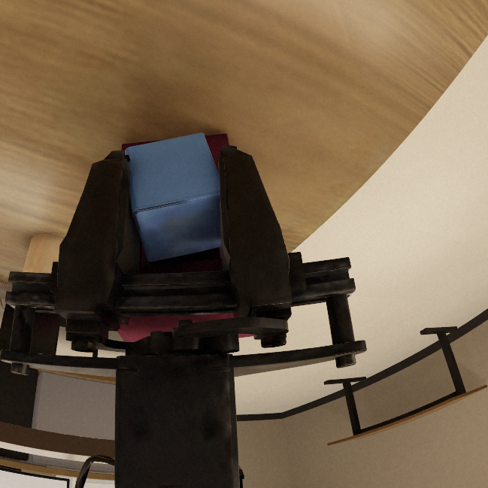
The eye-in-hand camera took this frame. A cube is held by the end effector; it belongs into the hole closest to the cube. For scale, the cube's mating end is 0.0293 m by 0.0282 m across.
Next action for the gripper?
Roll the cube 8.6 deg clockwise, as seen from its back end. Then guide it straight in.
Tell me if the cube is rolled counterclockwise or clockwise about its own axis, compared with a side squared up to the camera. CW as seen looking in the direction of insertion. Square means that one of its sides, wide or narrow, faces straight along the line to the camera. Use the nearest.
Counterclockwise
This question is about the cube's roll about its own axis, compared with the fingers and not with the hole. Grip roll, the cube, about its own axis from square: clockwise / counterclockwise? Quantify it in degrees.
10.7 deg counterclockwise
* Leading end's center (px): (180, 223)
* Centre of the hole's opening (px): (180, 229)
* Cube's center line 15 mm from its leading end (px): (175, 197)
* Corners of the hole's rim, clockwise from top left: (143, 203), (214, 196), (222, 258), (141, 265)
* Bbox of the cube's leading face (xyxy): [139, 187, 227, 263]
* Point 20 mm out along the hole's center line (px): (174, 194)
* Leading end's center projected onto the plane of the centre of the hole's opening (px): (181, 229)
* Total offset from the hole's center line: 0.5 mm
